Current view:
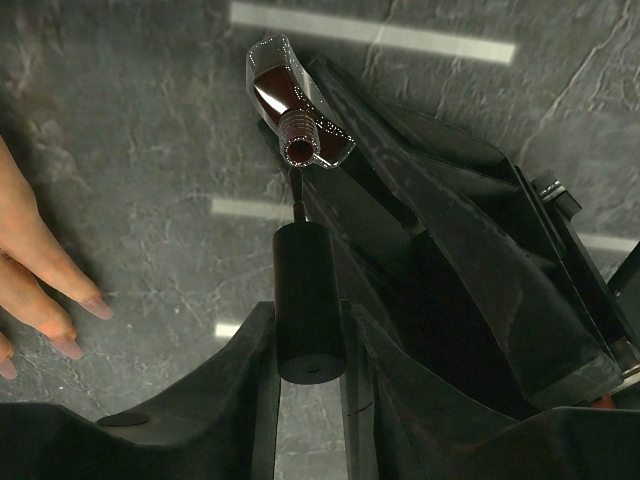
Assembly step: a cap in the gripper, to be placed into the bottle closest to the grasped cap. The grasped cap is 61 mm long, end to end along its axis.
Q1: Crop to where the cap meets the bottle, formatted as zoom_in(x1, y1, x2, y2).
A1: zoom_in(220, 130, 370, 280)
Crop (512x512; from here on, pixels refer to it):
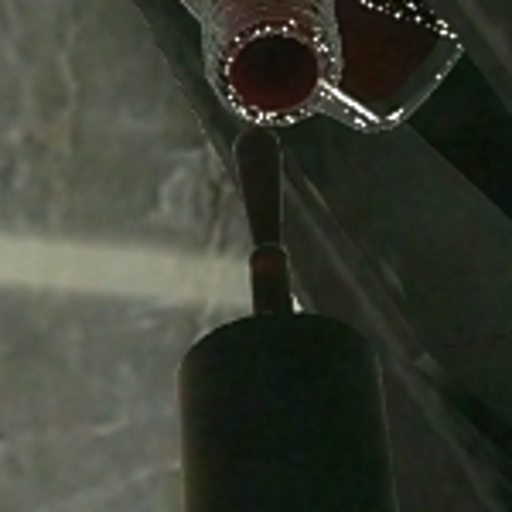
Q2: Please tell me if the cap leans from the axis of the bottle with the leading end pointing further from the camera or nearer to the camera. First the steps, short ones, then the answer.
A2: Leading end at (256, 138)
30 mm back along its center line: (281, 430)
If it were straight, that would be at (270, 379)
The difference has a component of 55.5 px further from the camera
At about 10.4 px/mm, that's 55.5 / 10.4 = 5.3 mm
Its rear end leans asin(5.3 / 30) = 10° that way, so its leading end points nearer to the camera
Answer: nearer
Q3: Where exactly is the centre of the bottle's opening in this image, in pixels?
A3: (274, 73)
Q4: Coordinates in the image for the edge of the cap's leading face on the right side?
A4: (280, 137)
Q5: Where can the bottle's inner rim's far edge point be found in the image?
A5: (276, 109)
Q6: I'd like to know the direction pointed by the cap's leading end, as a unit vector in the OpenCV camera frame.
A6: [-0.09, -0.78, 0.62]
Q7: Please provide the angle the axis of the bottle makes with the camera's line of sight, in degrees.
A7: 32 deg
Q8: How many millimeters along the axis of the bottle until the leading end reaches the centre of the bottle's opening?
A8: 9.3 mm
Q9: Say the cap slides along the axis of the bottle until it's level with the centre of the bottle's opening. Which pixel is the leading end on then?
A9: (253, 76)
